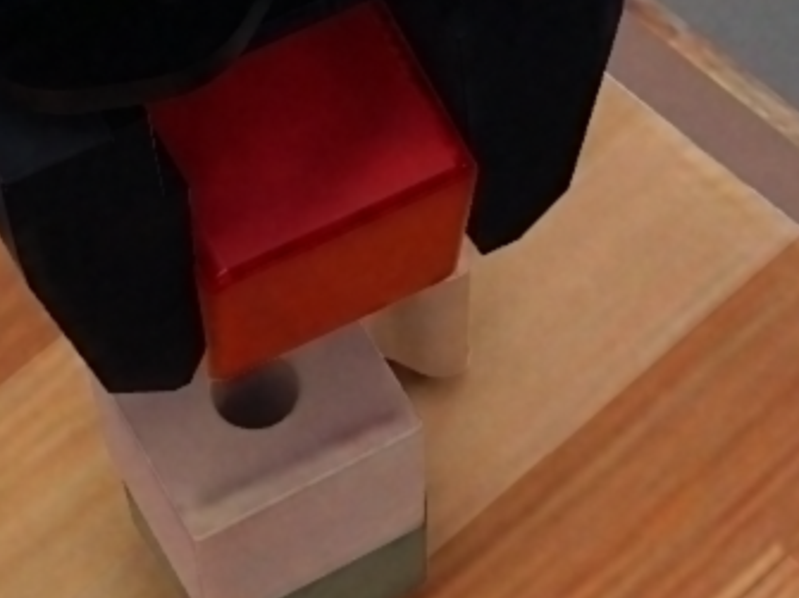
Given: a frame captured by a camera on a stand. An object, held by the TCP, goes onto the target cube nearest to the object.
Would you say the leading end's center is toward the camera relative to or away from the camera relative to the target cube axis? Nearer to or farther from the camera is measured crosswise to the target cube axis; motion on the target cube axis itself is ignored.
Away

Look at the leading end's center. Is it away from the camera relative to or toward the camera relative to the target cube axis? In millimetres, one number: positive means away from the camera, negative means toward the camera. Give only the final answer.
2.4

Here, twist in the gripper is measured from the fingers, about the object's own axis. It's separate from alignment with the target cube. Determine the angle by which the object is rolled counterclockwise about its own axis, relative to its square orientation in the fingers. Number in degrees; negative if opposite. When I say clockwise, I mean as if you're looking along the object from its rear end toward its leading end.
0

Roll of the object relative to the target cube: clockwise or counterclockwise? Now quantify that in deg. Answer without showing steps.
1° clockwise

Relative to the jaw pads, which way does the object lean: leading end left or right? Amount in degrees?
0°

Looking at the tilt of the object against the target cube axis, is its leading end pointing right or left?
Left

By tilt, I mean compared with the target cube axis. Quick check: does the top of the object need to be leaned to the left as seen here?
Yes.

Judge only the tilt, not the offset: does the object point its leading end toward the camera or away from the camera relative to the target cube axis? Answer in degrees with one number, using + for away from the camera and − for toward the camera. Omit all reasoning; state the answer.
8

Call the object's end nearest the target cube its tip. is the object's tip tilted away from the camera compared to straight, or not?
yes

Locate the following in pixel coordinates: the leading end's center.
(272, 213)

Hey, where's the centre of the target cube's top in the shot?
(251, 382)

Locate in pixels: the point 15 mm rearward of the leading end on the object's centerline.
(275, 155)

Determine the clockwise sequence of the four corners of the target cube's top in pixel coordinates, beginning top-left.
(76, 341), (307, 229), (429, 423), (192, 543)

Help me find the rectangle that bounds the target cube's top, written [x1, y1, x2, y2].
[76, 229, 429, 543]

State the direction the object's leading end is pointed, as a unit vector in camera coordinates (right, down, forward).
[-0.08, 0.30, 0.95]

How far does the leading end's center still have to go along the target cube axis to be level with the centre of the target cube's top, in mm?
33.6 mm

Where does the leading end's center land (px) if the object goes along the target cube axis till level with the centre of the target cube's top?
(288, 359)

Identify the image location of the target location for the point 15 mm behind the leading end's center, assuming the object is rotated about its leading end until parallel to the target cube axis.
(263, 138)

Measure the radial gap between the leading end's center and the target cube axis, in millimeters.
5.2
